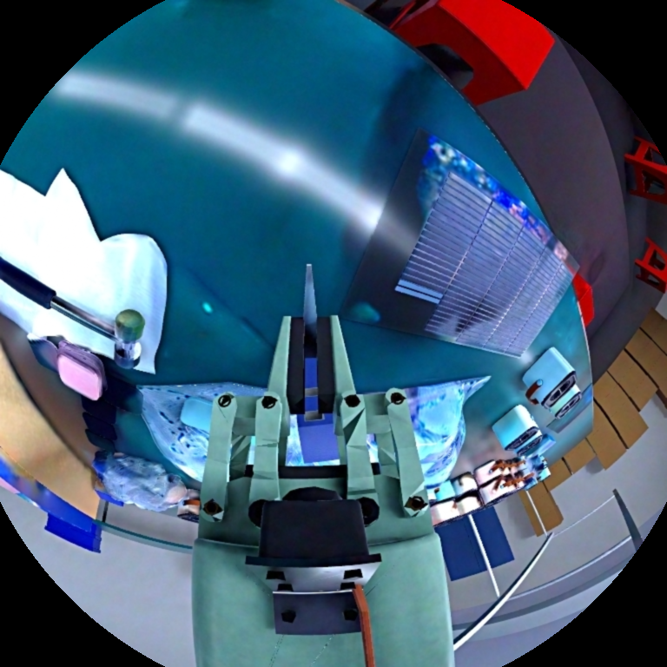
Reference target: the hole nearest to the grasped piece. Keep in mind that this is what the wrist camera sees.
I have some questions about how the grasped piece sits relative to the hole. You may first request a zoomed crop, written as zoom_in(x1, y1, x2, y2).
zoom_in(260, 340, 380, 460)
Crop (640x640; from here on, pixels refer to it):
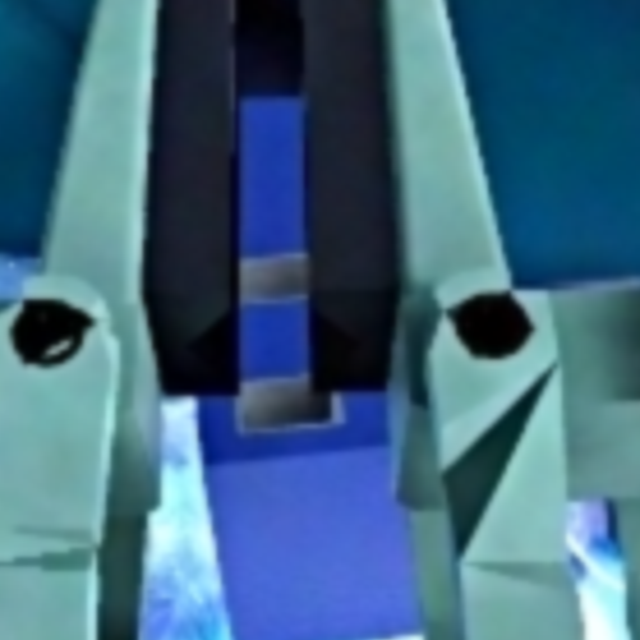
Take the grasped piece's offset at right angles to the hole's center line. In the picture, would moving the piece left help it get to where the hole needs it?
Yes
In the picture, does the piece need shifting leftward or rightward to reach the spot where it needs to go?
It needs shifting leftward.
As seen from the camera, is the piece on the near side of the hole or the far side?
near
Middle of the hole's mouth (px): [270, 279]
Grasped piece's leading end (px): [273, 87]
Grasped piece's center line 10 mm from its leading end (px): [271, 23]
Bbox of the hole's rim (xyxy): [225, 255, 316, 303]
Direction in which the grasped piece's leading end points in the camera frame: [-0.03, 0.79, 0.61]
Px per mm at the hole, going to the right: 7.1
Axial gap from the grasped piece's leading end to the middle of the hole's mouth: 38.2 mm
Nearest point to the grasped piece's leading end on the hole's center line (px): [257, 78]
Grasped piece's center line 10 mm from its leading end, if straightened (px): [270, 23]
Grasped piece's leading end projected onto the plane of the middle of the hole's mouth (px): [284, 288]
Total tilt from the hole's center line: 1°
